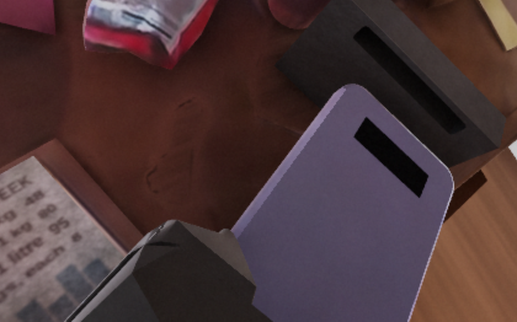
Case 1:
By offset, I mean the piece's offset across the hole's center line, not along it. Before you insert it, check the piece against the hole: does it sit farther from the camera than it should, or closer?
Farther
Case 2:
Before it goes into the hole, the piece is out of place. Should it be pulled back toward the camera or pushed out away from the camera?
Pulled back
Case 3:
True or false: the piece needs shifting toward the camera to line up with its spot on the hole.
True
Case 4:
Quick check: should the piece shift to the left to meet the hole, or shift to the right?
It should shift to the left.
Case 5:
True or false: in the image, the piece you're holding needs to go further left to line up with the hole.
True
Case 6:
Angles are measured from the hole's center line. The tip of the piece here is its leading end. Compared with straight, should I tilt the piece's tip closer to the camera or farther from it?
Farther from the camera.
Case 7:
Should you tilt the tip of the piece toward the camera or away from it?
away
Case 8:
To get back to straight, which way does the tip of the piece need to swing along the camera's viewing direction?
Away from the camera
